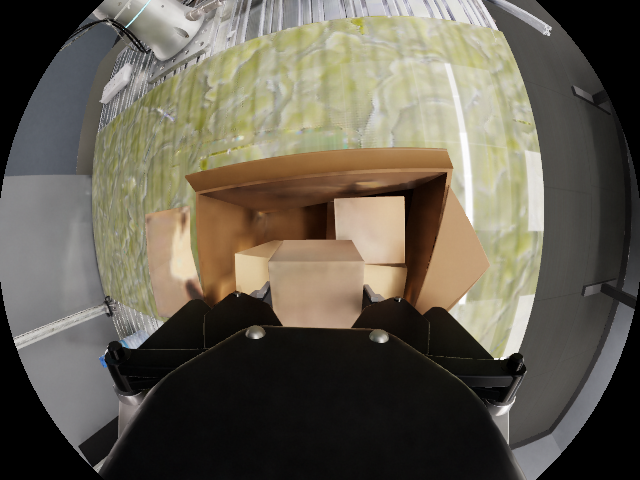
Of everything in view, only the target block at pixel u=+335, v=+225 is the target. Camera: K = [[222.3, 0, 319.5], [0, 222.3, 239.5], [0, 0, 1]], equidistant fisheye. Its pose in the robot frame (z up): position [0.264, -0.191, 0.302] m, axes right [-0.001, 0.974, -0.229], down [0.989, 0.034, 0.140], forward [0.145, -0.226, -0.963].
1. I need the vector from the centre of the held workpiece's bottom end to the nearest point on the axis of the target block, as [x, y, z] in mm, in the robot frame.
[-34.2, 3.6, 0.0]

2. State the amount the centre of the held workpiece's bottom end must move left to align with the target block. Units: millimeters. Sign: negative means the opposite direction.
-3.6

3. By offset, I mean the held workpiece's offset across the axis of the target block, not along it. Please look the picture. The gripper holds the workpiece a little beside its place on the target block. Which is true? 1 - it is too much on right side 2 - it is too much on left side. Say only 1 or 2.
2

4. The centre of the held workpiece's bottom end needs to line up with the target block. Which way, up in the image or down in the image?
Up

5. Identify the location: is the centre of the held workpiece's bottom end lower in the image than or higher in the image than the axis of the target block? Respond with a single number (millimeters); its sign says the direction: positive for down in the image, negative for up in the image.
34.1

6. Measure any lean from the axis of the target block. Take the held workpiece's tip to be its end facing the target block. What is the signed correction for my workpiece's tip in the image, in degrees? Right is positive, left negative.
14°

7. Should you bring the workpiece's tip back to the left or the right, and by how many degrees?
The right, 14°

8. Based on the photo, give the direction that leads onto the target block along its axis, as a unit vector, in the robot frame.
[0.00, 0.00, -1.00]

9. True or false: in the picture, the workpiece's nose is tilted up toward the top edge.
True

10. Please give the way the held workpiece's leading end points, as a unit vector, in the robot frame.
[-0.11, -0.24, -0.96]

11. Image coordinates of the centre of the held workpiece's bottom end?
(318, 271)

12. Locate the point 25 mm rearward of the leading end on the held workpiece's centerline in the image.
(318, 283)

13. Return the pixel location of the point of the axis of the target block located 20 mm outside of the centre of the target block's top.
(332, 227)

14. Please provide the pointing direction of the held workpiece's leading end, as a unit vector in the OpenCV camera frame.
[-0.02, -0.25, 0.97]
